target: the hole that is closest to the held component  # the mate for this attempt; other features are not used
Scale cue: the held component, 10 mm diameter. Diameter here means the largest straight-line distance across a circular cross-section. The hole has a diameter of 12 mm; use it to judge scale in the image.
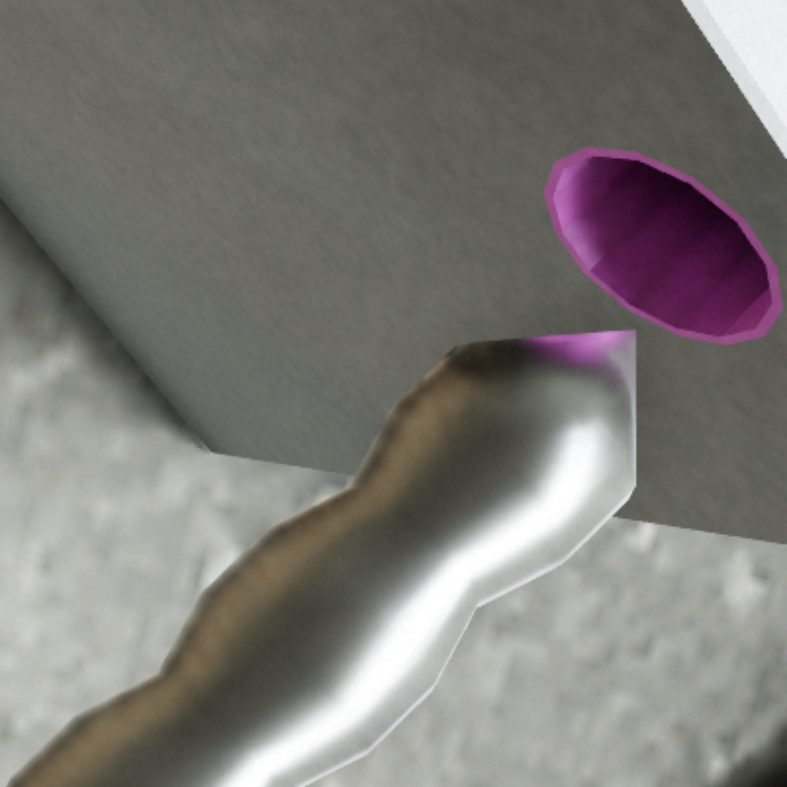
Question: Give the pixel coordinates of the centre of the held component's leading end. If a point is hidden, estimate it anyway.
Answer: [635, 329]
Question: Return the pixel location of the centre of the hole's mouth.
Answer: [658, 248]
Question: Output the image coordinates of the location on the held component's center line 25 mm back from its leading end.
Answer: [235, 719]
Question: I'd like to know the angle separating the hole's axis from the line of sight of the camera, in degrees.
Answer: 59.9 deg
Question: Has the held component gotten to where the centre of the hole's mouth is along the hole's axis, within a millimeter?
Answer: no
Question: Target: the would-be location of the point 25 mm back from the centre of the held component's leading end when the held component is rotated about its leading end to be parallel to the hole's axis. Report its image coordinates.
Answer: [251, 725]
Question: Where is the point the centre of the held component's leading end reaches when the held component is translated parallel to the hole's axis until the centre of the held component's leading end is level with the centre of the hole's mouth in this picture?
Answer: [752, 209]
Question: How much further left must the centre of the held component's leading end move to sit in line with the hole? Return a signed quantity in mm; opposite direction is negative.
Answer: 2
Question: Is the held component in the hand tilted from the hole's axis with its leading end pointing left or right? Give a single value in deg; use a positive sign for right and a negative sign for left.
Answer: 1.5
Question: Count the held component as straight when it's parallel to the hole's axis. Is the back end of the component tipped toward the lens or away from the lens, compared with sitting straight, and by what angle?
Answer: Away from the lens, 4.3°
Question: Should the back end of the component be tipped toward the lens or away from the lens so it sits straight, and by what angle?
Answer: Toward the lens, 4.3°
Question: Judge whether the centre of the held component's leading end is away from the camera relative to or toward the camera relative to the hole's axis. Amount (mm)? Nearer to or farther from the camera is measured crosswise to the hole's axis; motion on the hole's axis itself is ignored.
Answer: toward, 7 mm
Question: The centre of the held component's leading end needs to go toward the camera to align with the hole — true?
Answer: no
